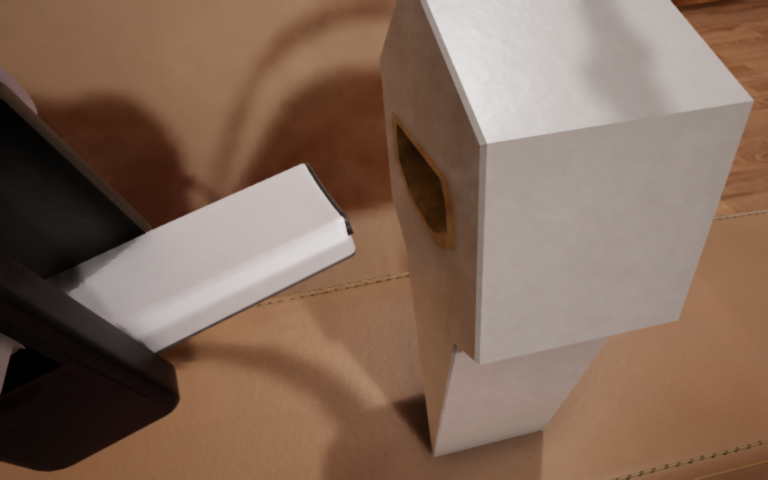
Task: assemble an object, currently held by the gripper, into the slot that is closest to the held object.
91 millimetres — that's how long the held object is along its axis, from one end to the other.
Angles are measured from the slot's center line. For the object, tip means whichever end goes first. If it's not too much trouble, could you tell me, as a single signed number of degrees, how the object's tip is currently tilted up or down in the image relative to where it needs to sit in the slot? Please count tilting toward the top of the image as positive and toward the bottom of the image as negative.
+16°
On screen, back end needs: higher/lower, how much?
Higher, 16°
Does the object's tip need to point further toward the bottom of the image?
Yes
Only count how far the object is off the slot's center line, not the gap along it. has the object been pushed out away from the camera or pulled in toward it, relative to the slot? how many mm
pulled in toward the camera, 2.9 mm
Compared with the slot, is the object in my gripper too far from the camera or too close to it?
It's too close to the camera.
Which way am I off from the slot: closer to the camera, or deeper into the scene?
Closer to the camera.
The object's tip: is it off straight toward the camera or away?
Away, by 4°.
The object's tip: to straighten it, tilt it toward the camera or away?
Toward, by 4°.
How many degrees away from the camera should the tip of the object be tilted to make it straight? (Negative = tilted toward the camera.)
-4°
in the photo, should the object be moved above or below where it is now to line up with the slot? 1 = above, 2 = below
1
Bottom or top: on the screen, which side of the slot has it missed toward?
bottom
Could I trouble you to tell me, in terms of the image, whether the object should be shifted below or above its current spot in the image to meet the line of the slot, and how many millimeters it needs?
Above, 1.5 mm
